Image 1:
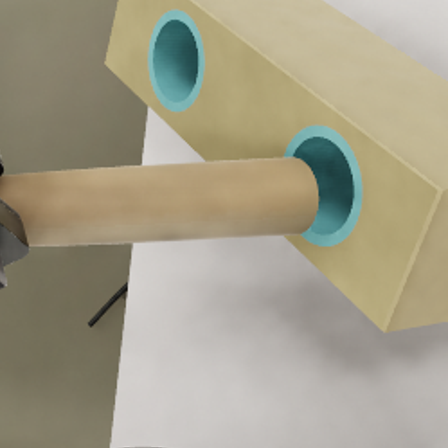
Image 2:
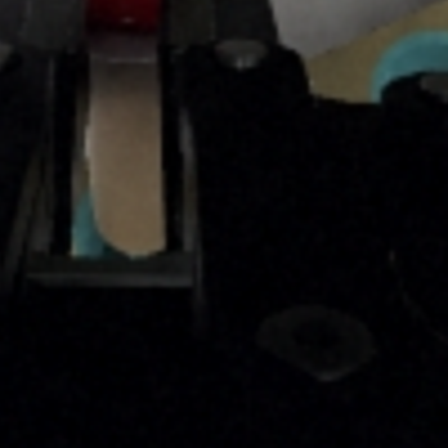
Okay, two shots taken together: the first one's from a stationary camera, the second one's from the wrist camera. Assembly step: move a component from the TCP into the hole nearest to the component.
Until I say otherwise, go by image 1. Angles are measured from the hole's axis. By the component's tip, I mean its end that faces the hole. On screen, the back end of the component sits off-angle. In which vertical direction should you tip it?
Down

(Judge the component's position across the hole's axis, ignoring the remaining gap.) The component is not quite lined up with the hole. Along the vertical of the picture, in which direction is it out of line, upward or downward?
Downward

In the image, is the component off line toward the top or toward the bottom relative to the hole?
Toward the bottom

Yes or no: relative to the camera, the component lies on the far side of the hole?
Yes
